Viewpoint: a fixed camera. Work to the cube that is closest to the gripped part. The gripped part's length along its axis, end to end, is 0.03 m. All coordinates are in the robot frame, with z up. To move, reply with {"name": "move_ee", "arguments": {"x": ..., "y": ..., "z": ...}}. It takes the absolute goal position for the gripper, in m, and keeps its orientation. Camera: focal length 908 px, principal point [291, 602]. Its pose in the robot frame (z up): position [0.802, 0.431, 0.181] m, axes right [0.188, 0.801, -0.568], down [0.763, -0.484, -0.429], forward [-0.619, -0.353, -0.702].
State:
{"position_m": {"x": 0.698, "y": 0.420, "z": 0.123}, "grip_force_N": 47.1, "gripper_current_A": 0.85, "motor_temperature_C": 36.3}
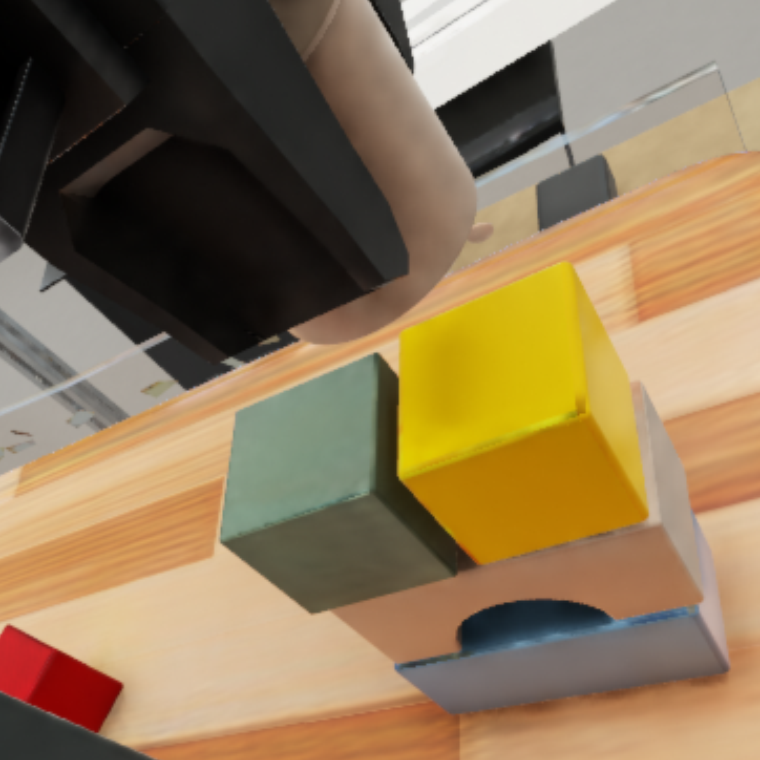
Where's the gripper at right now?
{"x": 0.698, "y": 0.420, "z": 0.123}

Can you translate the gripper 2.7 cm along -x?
{"name": "move_ee", "arguments": {"x": 0.671, "y": 0.420, "z": 0.123}}
